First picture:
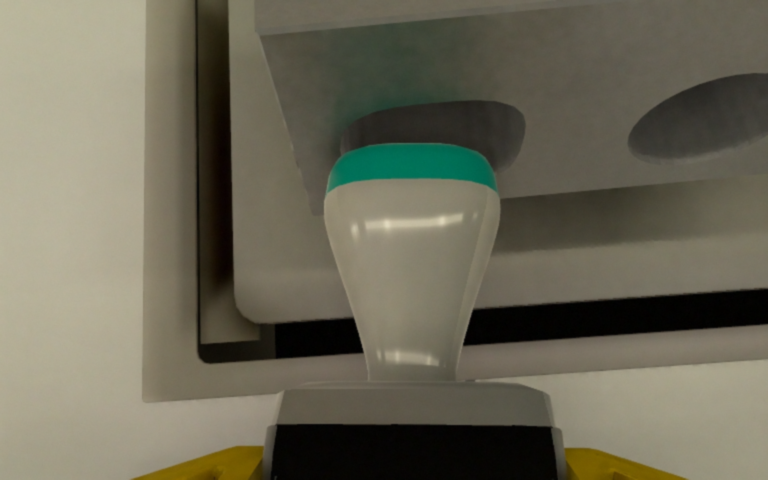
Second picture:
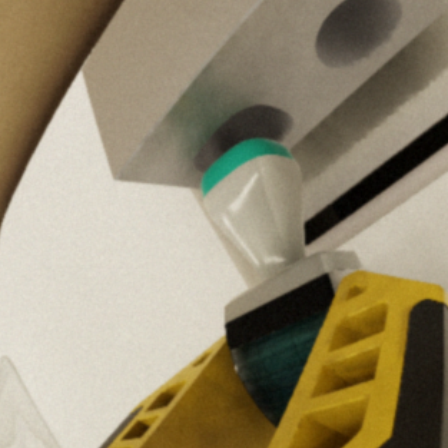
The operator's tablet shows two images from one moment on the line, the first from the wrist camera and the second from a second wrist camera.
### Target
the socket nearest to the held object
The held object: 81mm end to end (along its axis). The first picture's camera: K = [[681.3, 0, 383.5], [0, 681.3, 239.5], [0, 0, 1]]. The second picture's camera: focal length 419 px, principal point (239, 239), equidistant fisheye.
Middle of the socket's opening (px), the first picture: (432, 150)
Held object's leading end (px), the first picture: (411, 166)
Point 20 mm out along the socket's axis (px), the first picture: (446, 261)
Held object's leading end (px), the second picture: (240, 158)
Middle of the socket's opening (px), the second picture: (244, 143)
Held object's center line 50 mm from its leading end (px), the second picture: (303, 320)
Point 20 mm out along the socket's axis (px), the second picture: (273, 198)
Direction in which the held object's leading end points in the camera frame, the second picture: [-0.32, -0.89, 0.31]
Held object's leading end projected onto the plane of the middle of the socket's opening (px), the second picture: (237, 151)
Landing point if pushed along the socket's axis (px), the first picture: (409, 153)
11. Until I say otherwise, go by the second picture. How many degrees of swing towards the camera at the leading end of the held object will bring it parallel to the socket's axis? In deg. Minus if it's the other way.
-2
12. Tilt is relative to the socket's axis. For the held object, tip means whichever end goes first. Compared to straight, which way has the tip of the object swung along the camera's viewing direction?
Toward the camera
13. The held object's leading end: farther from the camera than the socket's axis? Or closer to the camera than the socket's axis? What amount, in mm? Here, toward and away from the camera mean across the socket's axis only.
Farther, 2.2 mm
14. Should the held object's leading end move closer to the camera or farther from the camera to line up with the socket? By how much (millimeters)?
Closer, 2.2 mm
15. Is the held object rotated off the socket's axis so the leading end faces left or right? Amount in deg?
Right, 5°
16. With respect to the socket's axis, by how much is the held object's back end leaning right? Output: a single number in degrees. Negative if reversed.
-5
